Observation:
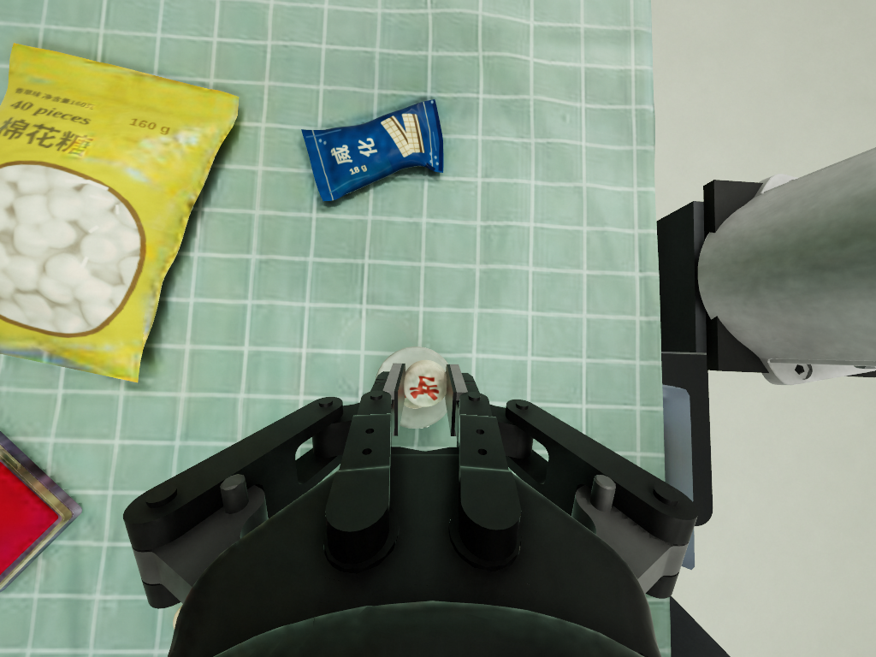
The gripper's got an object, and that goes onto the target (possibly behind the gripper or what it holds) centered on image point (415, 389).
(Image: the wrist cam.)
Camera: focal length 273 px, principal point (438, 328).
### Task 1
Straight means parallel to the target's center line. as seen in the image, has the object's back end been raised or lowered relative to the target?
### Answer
it's been lowered.
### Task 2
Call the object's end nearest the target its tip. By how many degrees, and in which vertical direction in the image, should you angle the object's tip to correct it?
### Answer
15.5° down
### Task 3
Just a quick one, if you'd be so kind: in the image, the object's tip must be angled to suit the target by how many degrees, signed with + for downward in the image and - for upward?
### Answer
+15.5°
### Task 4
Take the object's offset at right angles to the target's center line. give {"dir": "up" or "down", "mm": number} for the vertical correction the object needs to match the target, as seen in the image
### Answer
{"dir": "down", "mm": 8.3}
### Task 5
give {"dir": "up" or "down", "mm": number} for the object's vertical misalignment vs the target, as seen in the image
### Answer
{"dir": "up", "mm": 8.3}
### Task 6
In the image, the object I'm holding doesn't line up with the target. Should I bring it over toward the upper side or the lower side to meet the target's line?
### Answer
lower
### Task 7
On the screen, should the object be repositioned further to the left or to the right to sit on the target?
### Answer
It should be repositioned further to the left.
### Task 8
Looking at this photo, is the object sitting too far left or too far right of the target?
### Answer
It's sitting too far right.
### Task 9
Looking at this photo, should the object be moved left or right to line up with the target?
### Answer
It should be moved left.
